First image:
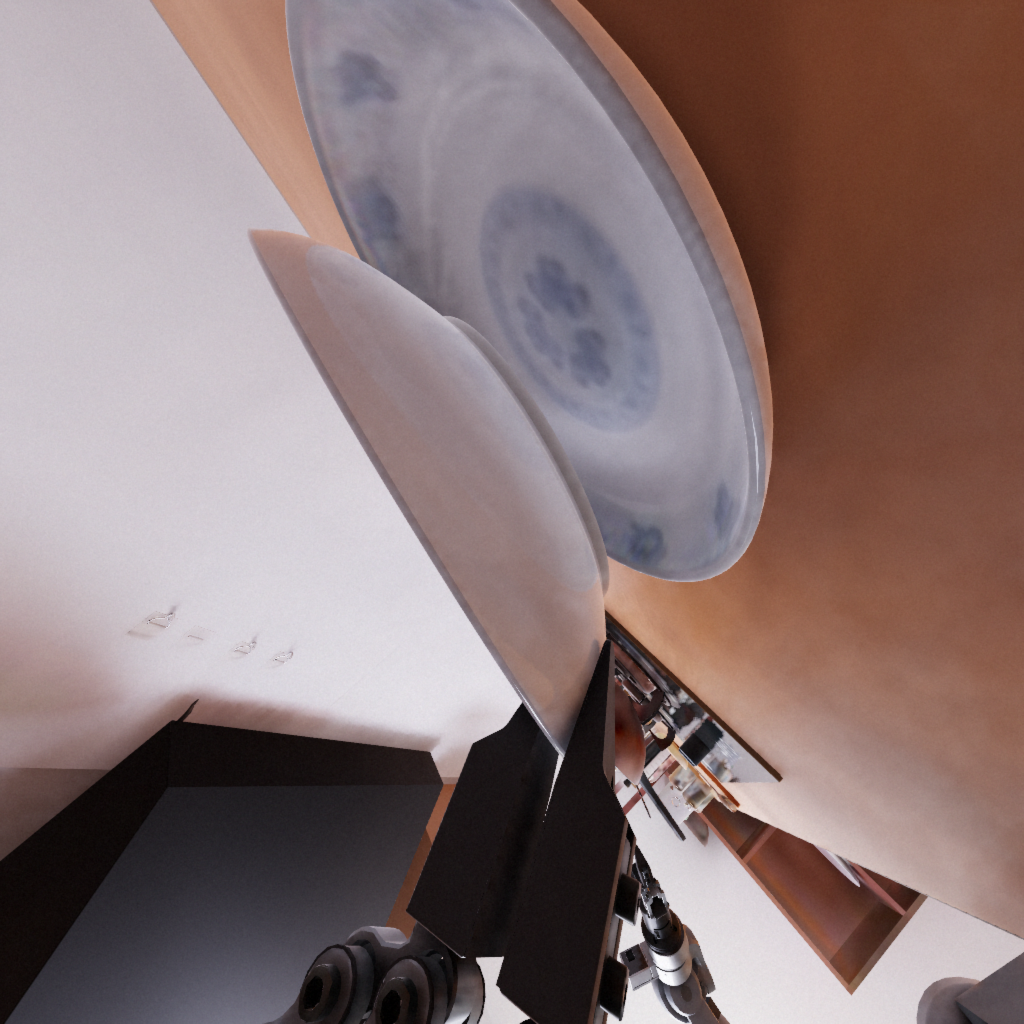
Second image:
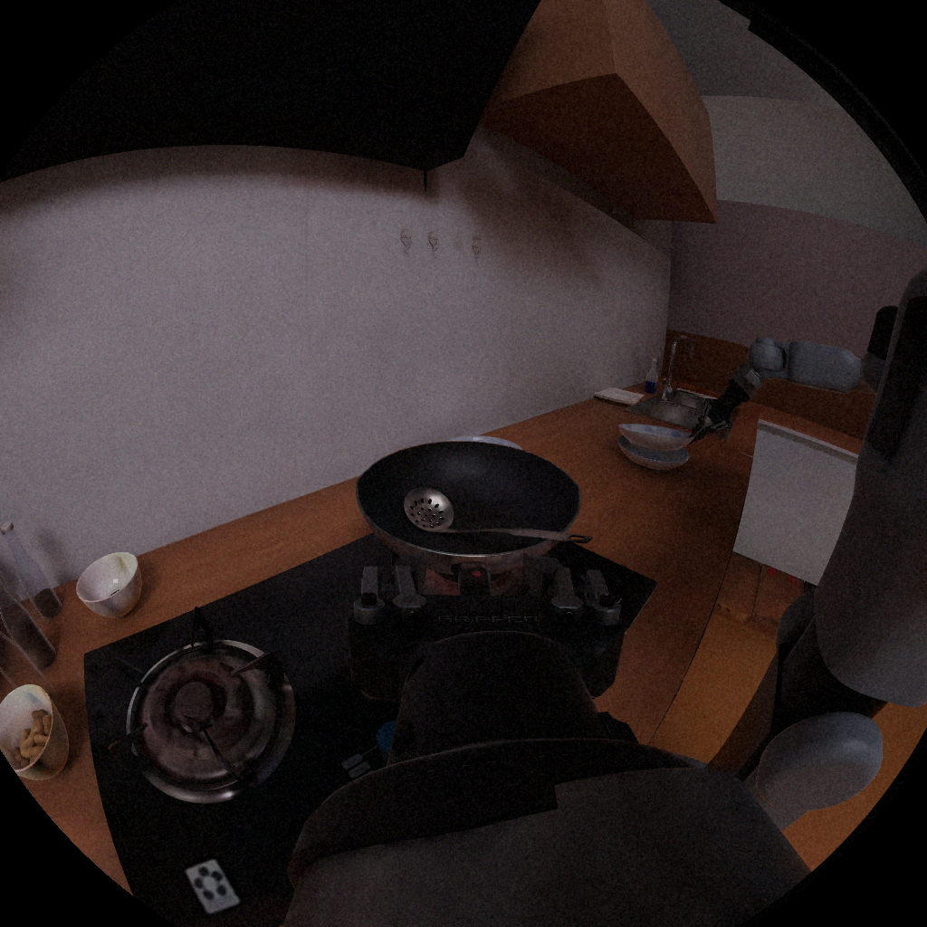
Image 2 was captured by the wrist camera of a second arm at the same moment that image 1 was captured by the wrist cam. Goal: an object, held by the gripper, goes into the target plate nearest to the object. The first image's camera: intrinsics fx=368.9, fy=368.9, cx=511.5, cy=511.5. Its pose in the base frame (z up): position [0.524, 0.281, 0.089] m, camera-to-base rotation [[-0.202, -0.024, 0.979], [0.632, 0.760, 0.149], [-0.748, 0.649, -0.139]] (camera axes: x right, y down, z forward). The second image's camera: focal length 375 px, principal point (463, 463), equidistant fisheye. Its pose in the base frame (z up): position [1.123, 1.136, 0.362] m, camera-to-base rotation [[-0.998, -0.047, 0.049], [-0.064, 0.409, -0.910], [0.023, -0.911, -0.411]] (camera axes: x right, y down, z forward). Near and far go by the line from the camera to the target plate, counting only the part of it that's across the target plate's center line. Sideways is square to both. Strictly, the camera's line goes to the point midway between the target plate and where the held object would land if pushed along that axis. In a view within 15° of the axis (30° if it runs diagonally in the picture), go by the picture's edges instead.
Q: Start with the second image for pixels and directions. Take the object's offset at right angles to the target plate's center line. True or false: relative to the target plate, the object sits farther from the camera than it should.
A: False

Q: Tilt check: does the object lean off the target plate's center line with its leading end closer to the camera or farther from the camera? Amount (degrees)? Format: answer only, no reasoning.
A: closer, 9 deg

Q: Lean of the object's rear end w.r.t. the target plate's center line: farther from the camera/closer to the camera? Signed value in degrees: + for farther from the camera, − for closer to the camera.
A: +9

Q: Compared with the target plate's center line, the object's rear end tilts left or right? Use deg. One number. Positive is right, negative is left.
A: -5

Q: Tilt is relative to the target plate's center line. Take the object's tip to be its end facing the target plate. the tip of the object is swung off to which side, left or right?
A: right
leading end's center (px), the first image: (514, 470)
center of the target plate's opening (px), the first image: (498, 385)
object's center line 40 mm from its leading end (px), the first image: (433, 517)
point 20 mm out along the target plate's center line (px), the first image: (458, 417)
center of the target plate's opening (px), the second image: (654, 446)
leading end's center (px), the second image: (654, 446)
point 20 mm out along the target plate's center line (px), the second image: (655, 439)
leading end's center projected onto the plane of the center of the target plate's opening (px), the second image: (653, 450)
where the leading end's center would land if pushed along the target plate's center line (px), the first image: (536, 451)
